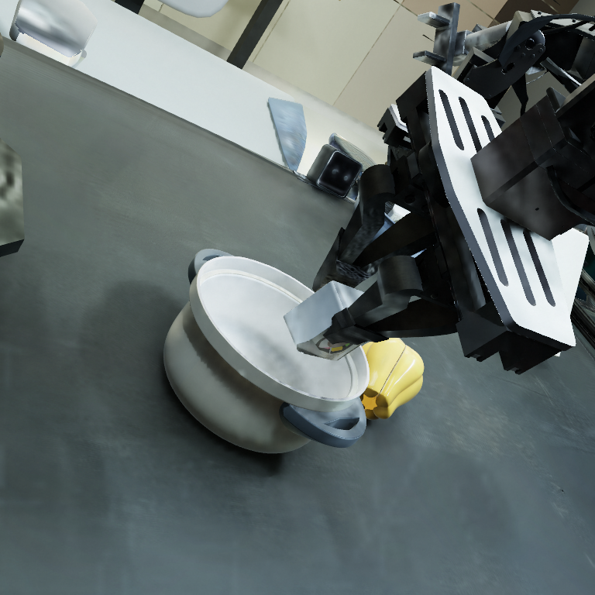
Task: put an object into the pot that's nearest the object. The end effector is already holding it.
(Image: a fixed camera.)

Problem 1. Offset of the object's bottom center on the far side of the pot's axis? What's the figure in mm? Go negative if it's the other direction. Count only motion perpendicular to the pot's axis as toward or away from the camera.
-14.2

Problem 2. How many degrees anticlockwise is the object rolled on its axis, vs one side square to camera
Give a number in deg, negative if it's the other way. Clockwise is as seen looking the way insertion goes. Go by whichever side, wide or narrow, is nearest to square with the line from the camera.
-28

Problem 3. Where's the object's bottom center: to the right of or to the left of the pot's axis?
right

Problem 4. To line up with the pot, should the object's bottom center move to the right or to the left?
left

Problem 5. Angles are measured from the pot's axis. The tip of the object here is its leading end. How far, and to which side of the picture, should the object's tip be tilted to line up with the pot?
15° to the right

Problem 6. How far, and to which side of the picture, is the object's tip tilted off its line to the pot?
15° to the left

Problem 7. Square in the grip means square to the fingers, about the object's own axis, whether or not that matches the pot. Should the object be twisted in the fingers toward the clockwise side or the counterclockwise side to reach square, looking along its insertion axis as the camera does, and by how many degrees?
the clockwise side, 12 degrees

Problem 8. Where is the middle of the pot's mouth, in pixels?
(286, 324)

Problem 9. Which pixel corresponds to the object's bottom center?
(309, 339)

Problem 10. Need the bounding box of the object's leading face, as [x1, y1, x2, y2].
[281, 317, 336, 361]

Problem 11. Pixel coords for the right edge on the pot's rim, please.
(365, 384)

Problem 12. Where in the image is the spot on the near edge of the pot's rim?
(253, 363)

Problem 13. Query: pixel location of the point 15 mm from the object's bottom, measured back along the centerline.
(329, 325)

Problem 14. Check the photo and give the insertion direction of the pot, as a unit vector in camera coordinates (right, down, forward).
[-0.54, 0.72, 0.42]

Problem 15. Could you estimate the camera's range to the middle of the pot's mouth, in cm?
42.7 cm

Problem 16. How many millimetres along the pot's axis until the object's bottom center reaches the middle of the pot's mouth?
8.3 mm

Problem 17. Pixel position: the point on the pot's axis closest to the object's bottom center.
(294, 313)

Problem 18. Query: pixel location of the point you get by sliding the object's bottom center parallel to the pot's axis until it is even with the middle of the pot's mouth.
(301, 350)
